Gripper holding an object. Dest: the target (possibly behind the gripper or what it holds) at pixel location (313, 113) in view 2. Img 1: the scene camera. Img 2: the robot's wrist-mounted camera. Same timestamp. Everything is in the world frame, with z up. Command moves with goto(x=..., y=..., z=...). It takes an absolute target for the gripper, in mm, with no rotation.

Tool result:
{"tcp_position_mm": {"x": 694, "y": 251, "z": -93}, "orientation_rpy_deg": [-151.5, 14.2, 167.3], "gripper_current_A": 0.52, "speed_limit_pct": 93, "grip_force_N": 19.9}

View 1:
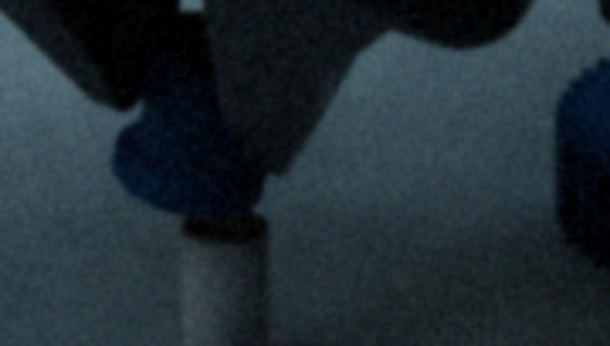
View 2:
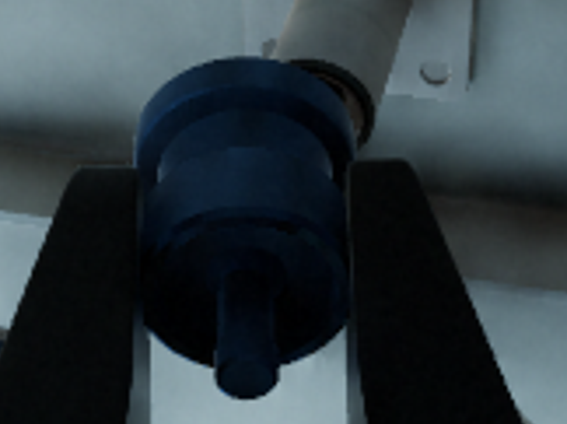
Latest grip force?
19.9 N
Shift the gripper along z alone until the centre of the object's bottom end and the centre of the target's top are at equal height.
goto(x=694, y=251, z=-97)
